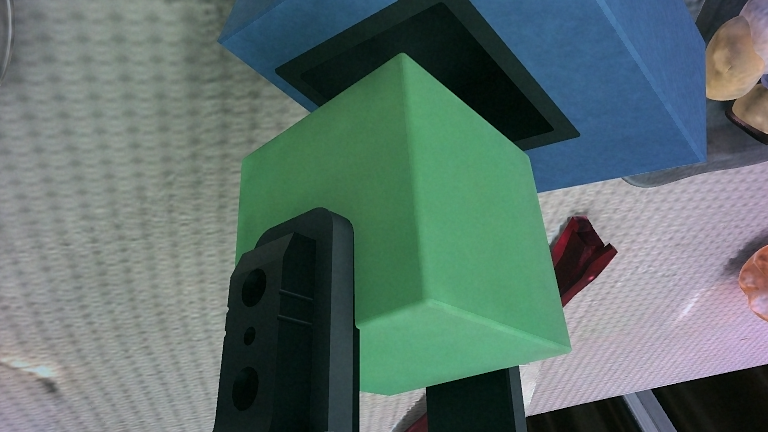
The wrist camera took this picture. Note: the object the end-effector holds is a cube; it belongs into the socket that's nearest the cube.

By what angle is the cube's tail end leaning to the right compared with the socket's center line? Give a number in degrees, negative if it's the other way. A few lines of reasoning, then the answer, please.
Leading end at (389, 156)
30 mm back along its center line: (397, 271)
If it were straight, that would be at (358, 271)
The difference has a component of 38.1 px to the right
At about 4.59 px/mm, that's 38.1 / 4.59 = 8.3 mm
Its tail end leans asin(8.3 / 30) = 16° that way, so its leading end points to the left
Final answer: 16
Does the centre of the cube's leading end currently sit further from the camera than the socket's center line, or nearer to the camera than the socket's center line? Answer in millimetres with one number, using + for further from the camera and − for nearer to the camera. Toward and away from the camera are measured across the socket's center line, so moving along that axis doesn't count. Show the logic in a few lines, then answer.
Leading end at (389, 156), socket at (425, 102)
Gap along the axis ≈ 24.5 mm
Pushed straight in, it lands at (410, 77)
Its miss has a component of 20.2 px nearer to the camera
Scale that way ≈ 2.35 px/mm
Offset = 20.2 / 2.35 = 8.6 mm
Final answer: -8.6
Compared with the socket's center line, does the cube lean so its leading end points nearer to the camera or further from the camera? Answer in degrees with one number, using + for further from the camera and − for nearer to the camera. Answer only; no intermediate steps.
5
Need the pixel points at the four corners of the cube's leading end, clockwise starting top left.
(239, 158), (402, 49), (532, 155), (380, 224)
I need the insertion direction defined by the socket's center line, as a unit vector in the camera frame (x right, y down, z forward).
[0.23, -0.88, 0.42]
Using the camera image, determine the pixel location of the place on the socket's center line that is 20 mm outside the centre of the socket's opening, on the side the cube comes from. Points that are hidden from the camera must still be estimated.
(409, 164)
